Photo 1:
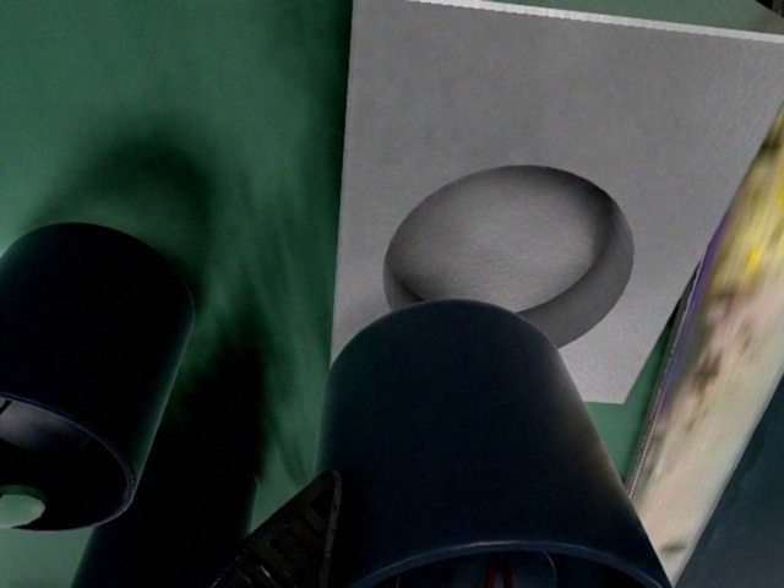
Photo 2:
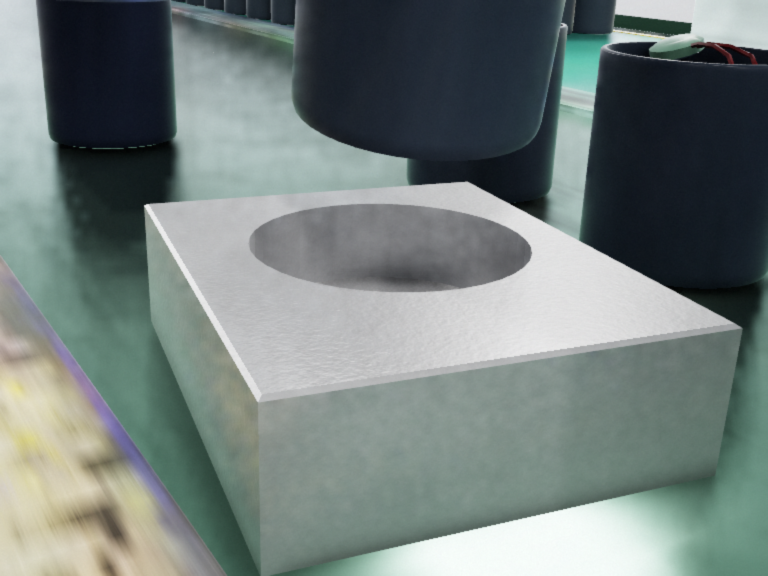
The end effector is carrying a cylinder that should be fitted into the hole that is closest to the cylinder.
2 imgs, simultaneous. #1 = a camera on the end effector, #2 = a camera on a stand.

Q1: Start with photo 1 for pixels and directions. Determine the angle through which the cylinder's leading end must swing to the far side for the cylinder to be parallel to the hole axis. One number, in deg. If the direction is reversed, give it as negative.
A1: -10.6
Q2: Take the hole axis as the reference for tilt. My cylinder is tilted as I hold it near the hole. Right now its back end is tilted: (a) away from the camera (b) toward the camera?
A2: b
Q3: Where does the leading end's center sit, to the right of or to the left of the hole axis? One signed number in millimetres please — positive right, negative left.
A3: -21
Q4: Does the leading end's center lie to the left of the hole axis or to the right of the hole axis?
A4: left
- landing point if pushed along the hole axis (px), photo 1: (438, 332)
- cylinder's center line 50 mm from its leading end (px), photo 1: (473, 572)
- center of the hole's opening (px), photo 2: (390, 241)
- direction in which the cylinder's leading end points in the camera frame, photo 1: [-0.03, -0.48, 0.87]
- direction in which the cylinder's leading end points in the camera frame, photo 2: [-0.10, 0.85, 0.52]
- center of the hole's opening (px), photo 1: (506, 276)
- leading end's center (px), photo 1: (444, 401)
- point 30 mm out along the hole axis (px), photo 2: (395, 114)
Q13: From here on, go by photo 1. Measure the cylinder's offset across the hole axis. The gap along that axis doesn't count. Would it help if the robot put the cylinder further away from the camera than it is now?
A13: No
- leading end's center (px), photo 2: (415, 113)
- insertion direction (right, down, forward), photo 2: [-0.03, 0.93, 0.35]
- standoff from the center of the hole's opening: 26 mm
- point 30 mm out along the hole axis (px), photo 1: (525, 357)
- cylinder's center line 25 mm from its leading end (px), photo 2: (427, 14)
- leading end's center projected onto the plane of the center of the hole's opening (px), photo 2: (410, 211)
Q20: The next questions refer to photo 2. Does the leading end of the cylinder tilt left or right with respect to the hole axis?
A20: left
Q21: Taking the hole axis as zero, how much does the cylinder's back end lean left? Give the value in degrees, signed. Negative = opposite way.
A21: -4.1
